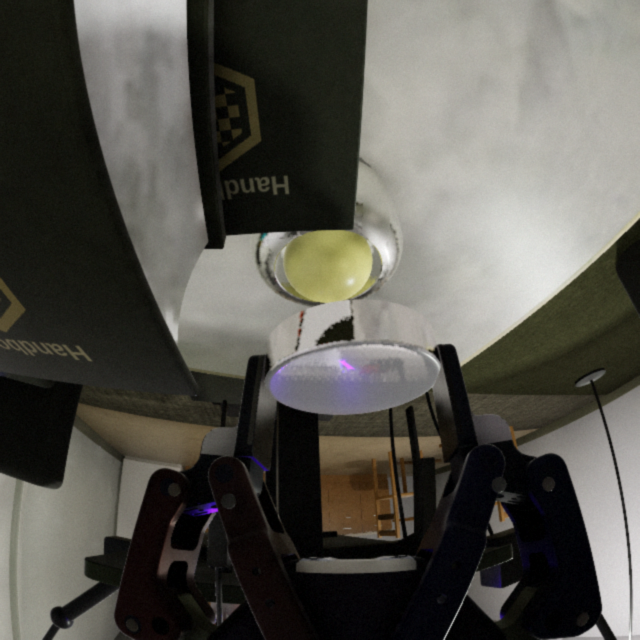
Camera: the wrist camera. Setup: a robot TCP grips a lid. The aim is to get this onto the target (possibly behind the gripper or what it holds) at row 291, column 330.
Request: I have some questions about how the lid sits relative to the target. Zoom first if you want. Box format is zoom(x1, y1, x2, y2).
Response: zoom(230, 170, 530, 470)
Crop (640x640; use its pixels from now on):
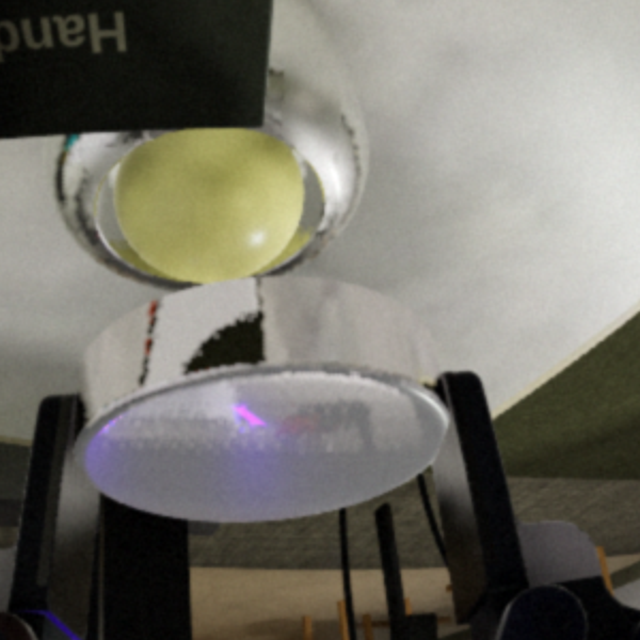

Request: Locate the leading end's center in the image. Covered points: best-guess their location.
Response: [258, 387]

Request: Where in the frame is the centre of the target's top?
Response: [213, 258]

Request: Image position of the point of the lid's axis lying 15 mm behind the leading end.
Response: [264, 465]

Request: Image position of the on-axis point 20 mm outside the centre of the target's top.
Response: [219, 340]

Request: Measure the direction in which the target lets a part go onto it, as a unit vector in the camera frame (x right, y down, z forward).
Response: [-0.04, -0.82, 0.57]

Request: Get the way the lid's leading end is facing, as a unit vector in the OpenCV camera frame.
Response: [-0.03, -0.82, 0.57]

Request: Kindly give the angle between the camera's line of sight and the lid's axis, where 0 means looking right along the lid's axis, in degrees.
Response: 61°

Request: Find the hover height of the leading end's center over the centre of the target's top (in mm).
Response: 32.2 mm

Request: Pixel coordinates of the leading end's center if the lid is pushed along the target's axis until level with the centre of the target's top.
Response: [243, 247]

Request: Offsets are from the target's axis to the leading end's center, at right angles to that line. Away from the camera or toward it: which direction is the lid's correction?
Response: Away from the camera.

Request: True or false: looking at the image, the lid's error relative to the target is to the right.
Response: True

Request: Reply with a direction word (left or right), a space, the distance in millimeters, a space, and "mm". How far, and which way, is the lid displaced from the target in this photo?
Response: right 6.4 mm
